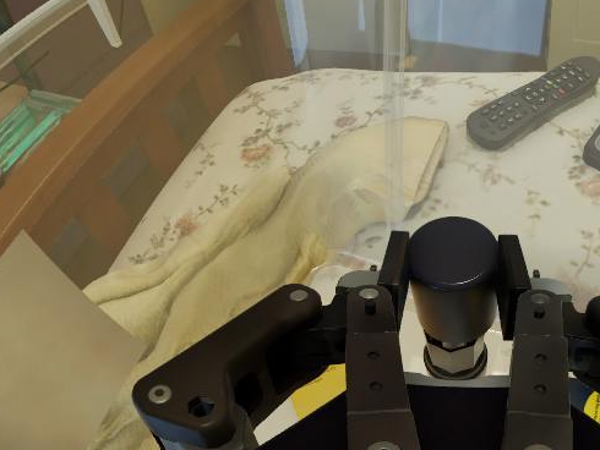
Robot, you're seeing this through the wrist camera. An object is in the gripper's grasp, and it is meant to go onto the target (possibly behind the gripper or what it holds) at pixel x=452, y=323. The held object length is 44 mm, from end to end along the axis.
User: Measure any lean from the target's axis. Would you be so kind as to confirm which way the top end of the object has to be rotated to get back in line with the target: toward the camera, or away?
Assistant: Toward

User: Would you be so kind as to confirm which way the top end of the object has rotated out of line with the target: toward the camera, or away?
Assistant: Away

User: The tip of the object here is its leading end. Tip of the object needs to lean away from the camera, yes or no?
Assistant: Yes

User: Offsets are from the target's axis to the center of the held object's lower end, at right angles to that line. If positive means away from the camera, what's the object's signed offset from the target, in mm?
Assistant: +2 mm

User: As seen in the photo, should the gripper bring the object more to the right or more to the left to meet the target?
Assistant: It should bring it more to the left.
